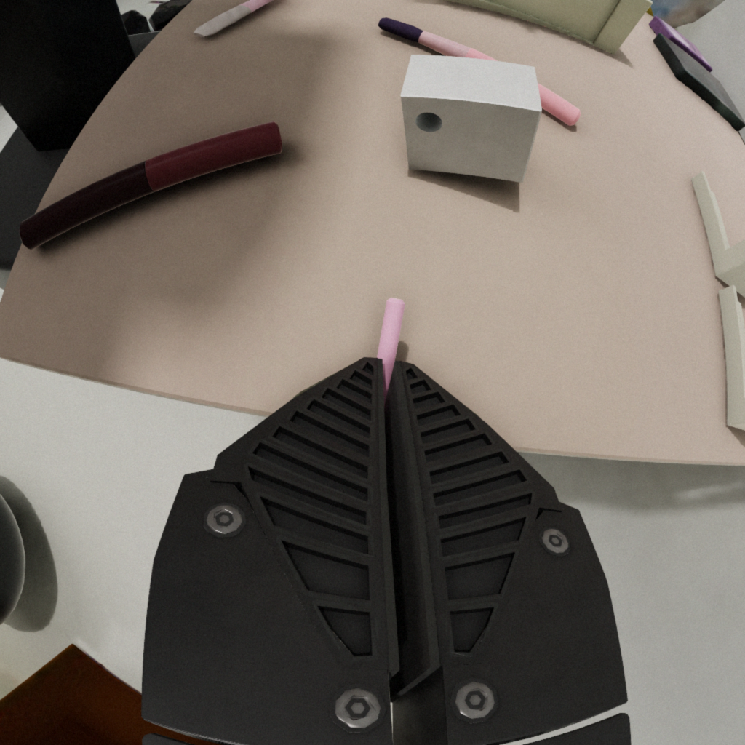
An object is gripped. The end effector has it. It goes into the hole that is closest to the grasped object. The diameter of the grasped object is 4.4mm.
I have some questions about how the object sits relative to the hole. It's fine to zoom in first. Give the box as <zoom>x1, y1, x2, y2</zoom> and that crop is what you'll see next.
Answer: <zoom>190, 90, 560, 460</zoom>
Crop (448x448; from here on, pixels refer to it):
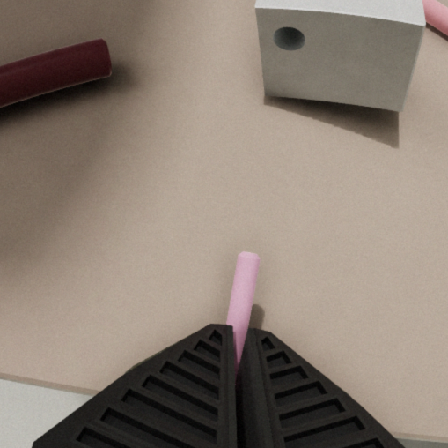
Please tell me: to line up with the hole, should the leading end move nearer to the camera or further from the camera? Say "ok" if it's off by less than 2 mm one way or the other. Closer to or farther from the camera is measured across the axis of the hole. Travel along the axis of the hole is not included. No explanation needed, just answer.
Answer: ok
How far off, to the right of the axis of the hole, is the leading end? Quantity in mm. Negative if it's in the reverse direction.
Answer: -0.4
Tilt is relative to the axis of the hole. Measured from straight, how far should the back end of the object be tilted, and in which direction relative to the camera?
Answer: 27°, toward the camera
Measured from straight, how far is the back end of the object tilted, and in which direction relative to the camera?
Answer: 27°, away from the camera
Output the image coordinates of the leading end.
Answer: (249, 252)
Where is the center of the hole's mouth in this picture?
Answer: (289, 39)
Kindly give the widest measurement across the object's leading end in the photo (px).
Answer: 23 px
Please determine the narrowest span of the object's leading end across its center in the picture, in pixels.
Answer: 2 px
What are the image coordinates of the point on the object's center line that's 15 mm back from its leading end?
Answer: (236, 327)
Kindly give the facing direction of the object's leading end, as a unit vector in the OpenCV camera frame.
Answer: [0.16, -0.95, -0.27]
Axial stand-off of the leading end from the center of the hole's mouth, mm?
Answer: 62.4 mm
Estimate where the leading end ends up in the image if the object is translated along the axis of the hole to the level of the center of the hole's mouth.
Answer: (287, 40)
